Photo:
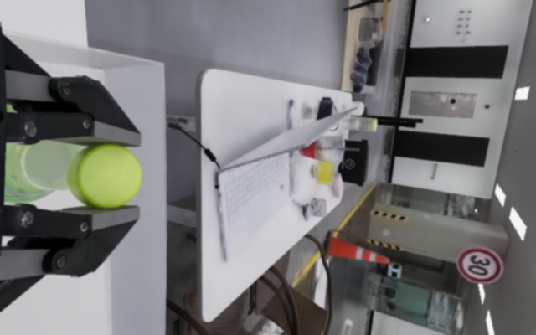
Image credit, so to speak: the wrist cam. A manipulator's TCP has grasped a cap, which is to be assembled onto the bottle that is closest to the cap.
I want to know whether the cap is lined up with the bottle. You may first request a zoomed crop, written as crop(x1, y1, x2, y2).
crop(20, 100, 160, 240)
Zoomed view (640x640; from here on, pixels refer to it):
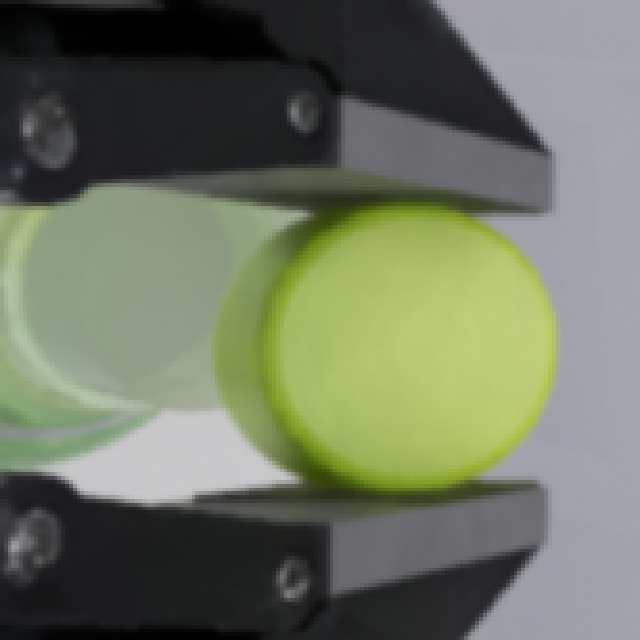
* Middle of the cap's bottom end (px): (372, 348)
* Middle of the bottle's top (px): (211, 295)
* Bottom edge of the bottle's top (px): (173, 412)
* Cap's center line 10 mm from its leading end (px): (414, 347)
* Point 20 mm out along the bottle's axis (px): (332, 322)
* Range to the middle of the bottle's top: 18.6 cm
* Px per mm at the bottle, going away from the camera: 9.2
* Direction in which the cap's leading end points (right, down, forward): [-0.76, 0.02, 0.65]
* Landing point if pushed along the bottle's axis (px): (259, 321)
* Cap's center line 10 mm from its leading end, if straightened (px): (437, 363)

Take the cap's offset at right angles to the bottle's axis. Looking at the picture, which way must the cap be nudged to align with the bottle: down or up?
Up

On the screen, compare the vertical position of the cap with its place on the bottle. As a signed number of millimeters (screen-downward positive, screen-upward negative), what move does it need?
-1.6 mm

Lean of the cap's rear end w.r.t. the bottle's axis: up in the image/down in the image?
Up

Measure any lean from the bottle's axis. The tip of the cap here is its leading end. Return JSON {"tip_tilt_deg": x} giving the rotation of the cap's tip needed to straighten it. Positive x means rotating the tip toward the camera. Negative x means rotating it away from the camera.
{"tip_tilt_deg": 16}

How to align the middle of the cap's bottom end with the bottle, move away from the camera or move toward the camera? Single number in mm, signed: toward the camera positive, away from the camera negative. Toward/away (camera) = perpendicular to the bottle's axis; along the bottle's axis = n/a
6.0
